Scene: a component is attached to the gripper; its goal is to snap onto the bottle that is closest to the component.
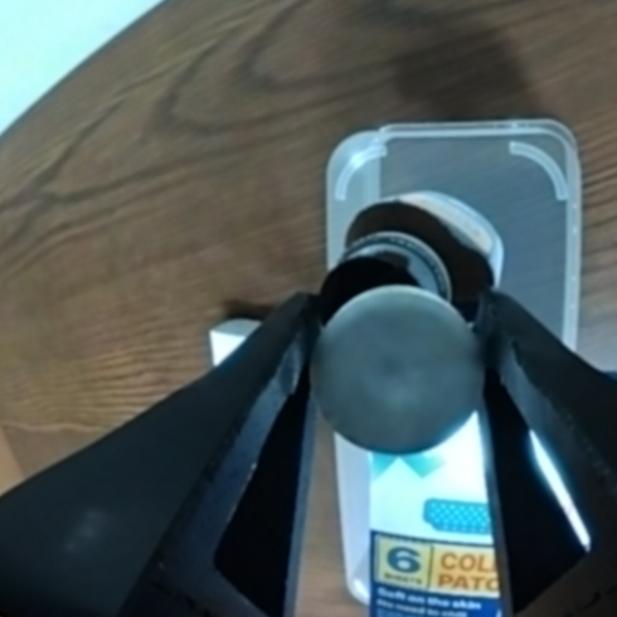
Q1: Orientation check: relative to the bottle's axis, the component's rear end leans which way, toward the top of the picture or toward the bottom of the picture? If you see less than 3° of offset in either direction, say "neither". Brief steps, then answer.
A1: Leading end at (397, 360)
10 mm back along its center line: (397, 371)
If it were straight, that would be at (383, 381)
The difference has a component of 9.8 px toward the top of the picture
At about 4.94 px/mm, that's 9.8 / 4.94 = 2.0 mm
Its rear end leans asin(2.0 / 10) = 12° that way, so its leading end points toward the bottom of the picture
Answer: up
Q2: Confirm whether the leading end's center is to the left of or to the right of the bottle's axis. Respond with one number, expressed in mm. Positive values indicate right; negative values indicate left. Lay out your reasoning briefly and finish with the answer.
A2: Leading end at (397, 360), bottle at (369, 311)
Gap along the axis ≈ 9.0 mm
Pushed straight on, it lands at (408, 345)
Its miss has a component of 39.4 px right
Scale that way ≈ 4.52 px/mm
Offset = 39.4 / 4.52 = 8.7 mm
Answer: 8.7
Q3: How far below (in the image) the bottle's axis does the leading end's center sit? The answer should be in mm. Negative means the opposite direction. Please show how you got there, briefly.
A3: Leading end at (397, 360), bottle at (369, 311)
Gap along the axis ≈ 9.0 mm
Pushed straight on, it lands at (408, 345)
Its miss has a component of 30.3 px toward the bottom of the picture
Scale that way ≈ 4.32 px/mm
Offset = 30.3 / 4.32 = 7.0 mm
Answer: 7.0
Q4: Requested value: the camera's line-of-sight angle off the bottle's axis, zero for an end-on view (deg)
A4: 25°
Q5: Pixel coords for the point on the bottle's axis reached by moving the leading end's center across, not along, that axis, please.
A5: (355, 323)
